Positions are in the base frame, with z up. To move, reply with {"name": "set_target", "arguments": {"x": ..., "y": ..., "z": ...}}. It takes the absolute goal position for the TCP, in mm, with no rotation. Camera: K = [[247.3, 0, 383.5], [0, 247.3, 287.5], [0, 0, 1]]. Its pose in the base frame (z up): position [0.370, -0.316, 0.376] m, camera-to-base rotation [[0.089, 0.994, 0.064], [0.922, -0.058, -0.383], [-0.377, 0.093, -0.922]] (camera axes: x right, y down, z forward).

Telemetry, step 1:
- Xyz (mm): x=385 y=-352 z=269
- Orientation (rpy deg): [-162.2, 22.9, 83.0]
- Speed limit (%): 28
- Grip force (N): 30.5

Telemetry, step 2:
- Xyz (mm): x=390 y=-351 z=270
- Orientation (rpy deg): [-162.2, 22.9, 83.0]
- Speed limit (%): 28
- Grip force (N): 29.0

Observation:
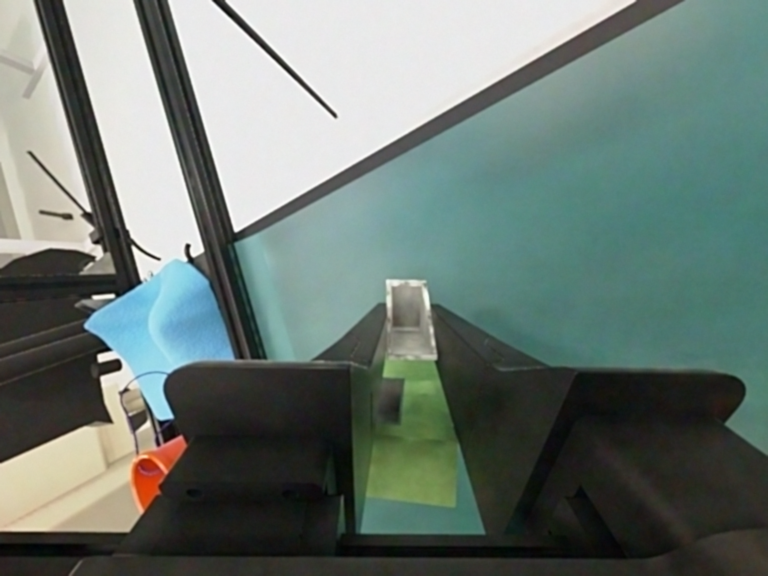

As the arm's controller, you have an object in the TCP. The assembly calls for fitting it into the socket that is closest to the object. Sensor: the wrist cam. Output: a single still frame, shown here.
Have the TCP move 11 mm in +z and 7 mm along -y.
{"name": "set_target", "arguments": {"x": 390, "y": -358, "z": 281}}
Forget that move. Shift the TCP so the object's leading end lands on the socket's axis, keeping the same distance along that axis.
{"name": "set_target", "arguments": {"x": 389, "y": -361, "z": 279}}
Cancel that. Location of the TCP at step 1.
x=385 y=-352 z=269
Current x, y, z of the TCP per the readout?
x=390 y=-351 z=270
